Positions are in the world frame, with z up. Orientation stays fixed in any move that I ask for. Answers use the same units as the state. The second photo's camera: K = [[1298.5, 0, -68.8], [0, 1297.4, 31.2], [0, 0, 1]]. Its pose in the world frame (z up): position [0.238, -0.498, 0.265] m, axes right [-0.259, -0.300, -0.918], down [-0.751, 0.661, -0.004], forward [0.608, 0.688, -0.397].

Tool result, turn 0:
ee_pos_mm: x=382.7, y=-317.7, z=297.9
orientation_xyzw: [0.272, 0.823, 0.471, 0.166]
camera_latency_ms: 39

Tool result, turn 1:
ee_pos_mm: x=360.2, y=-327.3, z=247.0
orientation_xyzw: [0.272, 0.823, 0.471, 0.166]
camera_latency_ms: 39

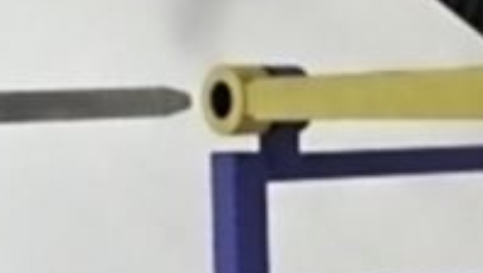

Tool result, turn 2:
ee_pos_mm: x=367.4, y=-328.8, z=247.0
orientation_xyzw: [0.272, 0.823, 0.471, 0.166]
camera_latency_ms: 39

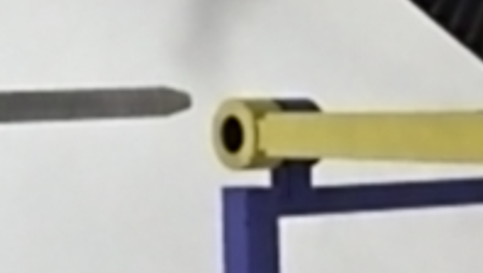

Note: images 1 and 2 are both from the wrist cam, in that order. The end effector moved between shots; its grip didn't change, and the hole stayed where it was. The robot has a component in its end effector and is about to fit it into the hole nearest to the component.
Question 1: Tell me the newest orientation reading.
[0.272, 0.823, 0.471, 0.166]
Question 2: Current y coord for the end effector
-328.8
